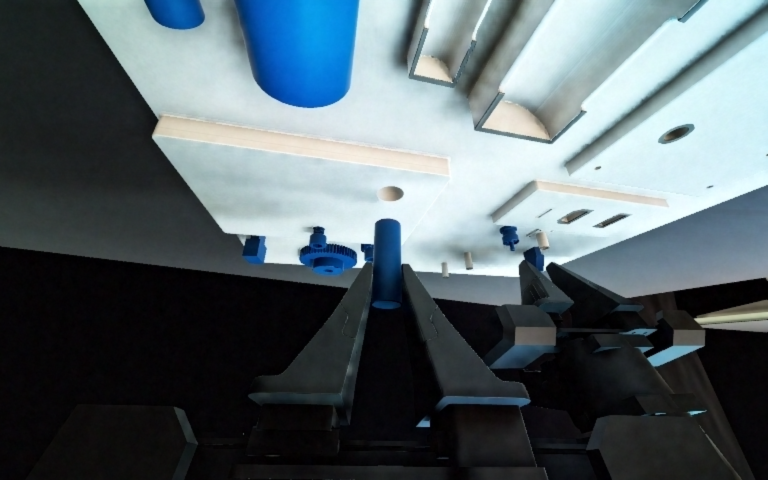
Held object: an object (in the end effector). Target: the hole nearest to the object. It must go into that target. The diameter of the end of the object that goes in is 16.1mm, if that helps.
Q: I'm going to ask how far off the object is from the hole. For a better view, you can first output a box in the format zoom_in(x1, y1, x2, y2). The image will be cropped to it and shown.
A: zoom_in(300, 160, 460, 320)
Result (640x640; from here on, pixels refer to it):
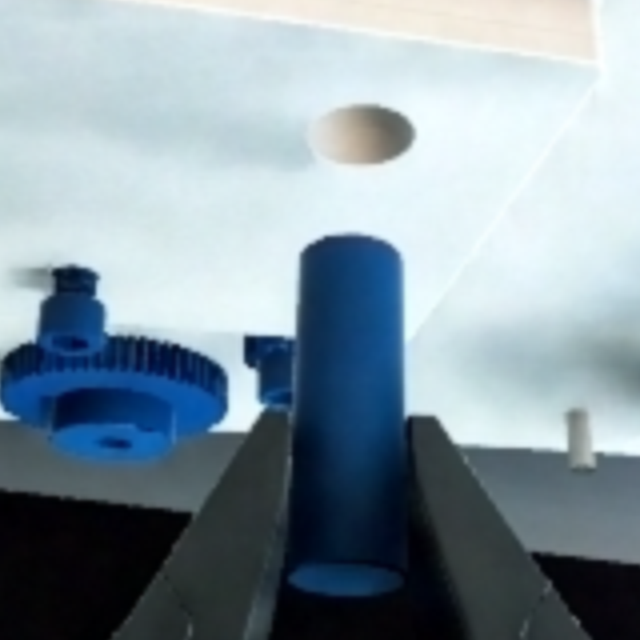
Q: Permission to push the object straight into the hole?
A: No. Tilt the object's tail end 5° farther from the camera, pivoting on its leading end. Move the object 2 mm right and 4 mm closer to the camera. Then slide it straight in.
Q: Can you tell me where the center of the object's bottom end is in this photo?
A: (350, 260)
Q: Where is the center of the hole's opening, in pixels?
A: (361, 137)
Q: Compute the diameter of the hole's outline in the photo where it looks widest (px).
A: 107 px
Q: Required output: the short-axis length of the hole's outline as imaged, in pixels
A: 60 px
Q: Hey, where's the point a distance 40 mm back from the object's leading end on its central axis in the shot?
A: (346, 511)
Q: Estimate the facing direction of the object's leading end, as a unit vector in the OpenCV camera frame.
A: [0.02, -0.87, 0.49]
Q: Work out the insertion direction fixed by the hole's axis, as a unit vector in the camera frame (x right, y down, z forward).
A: [-0.01, -0.91, 0.41]
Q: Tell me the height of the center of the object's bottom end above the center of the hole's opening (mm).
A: 19 mm
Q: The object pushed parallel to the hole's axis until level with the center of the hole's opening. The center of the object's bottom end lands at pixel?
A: (348, 152)
